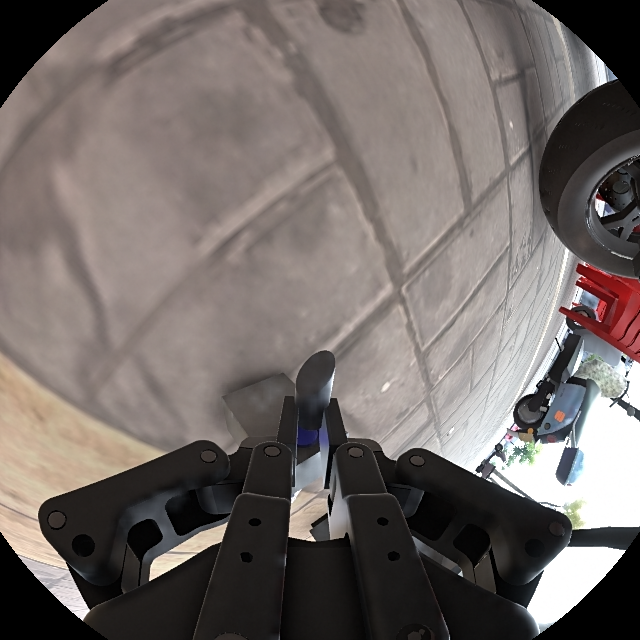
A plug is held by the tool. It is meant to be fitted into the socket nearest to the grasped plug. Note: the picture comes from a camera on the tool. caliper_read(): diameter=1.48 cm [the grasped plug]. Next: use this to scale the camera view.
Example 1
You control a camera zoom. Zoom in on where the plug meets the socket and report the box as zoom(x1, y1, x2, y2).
zoom(230, 310, 410, 490)
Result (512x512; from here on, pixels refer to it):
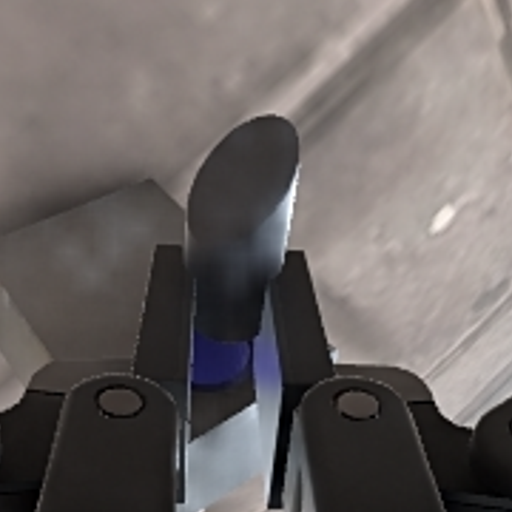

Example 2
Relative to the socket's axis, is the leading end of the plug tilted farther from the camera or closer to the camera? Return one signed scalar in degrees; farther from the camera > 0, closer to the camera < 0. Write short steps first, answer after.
If it were straight, the plug would be seen about 40° from end-on
It's seen about 40° from end-on
Its back end leans 40 - 40 = 0°
=> 0

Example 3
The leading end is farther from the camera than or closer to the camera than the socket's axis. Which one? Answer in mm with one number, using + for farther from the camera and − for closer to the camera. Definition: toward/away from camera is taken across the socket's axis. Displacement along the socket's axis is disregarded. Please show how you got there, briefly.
Leading end at (226, 315), socket at (205, 348)
Gap along the axis ≈ 12.1 mm
Pushed straight in, it lands at (221, 358)
Its miss has a component of 8.1 px closer to the camera
Scale that way ≈ 4.47 px/mm
Offset = 8.1 / 4.47 = 1.8 mm
=> -1.8

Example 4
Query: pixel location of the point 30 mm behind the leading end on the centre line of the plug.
(241, 174)

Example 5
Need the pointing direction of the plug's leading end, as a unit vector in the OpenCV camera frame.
[-0.09, 0.88, 0.47]

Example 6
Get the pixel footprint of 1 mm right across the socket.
5.7
